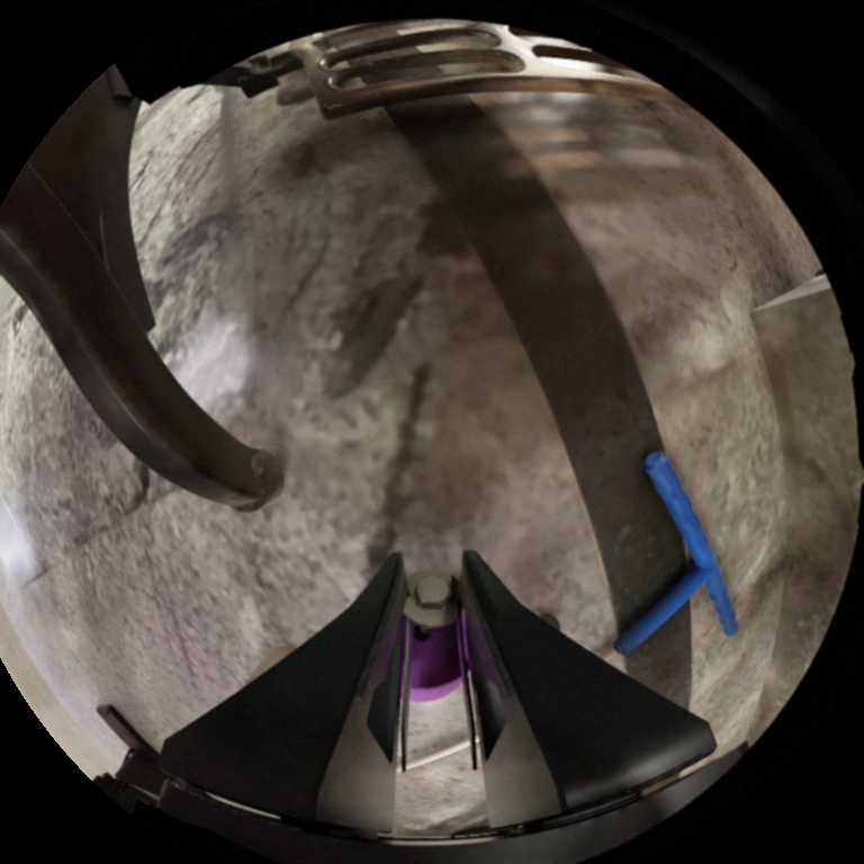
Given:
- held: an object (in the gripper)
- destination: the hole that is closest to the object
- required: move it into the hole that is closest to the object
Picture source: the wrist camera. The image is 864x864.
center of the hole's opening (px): (421, 632)
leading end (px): (427, 626)
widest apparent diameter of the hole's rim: 20 px
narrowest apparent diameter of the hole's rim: 17 px
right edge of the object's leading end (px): (435, 627)
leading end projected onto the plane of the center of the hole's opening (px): (426, 628)
